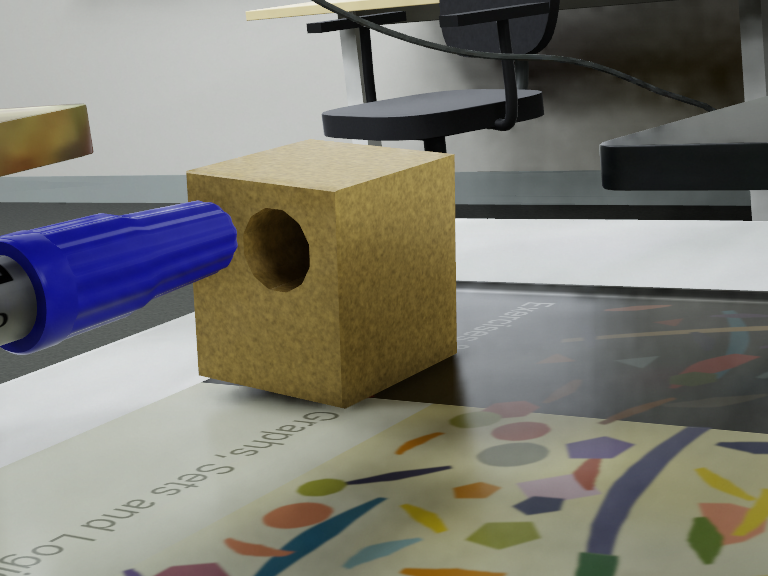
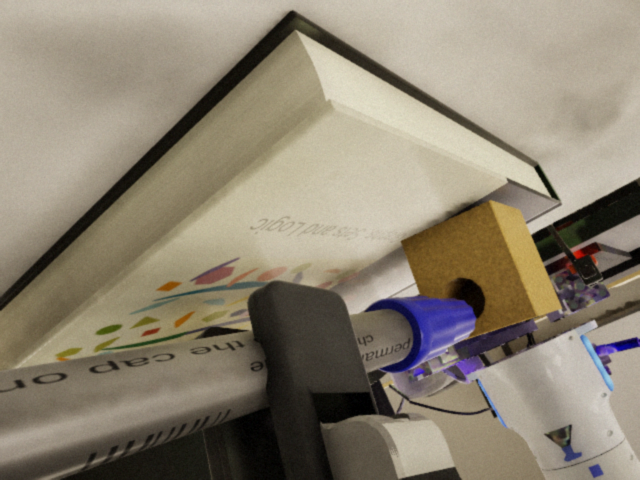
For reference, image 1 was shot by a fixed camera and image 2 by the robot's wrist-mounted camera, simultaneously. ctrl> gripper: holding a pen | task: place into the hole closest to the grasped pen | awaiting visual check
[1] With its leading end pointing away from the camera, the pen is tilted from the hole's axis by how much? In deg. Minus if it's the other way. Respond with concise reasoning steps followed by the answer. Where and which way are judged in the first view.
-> Leading end at (213, 234)
30 mm back along its center line: (97, 270)
If it were straight, that would be at (96, 271)
The difference has a component of 1.0 px toward the camera
At about 3.95 px/mm, that's 1.0 / 3.95 = 0.3 mm
Its back end leans asin(0.3 / 30) = 1° that way, so its leading end points away from the camera
So: 1
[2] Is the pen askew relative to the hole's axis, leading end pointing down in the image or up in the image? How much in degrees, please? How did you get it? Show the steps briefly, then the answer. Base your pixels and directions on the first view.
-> Leading end at (213, 234)
30 mm back along its center line: (97, 270)
If it were straight, that would be at (96, 271)
The difference has a component of 1.2 px up in the image
At about 5.88 px/mm, that's 1.2 / 5.88 = 0.2 mm
Its back end leans asin(0.2 / 30) = 0° that way
So: 0°
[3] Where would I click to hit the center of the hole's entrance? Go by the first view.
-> (276, 250)
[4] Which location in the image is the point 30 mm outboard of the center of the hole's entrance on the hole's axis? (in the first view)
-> (169, 286)
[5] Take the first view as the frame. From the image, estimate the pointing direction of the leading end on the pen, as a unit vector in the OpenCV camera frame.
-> [0.57, -0.23, 0.79]
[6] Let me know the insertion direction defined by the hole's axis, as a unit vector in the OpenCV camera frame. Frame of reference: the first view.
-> [0.58, -0.24, 0.78]
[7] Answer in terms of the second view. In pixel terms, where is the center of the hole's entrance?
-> (462, 300)
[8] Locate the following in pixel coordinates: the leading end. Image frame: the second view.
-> (457, 318)
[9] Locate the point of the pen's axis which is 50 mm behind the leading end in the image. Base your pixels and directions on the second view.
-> (388, 335)
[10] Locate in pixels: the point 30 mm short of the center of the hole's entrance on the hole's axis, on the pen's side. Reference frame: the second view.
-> (429, 305)
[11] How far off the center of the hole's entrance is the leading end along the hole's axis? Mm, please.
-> 15.5 mm
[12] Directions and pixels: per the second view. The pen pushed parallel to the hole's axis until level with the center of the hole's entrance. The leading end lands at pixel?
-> (473, 315)
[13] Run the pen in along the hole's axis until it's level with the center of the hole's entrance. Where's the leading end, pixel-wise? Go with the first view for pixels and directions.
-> (266, 218)
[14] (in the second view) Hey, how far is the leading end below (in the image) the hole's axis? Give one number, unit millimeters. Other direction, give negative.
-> 5.8
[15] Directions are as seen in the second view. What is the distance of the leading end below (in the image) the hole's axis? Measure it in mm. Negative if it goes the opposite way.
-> 5.8
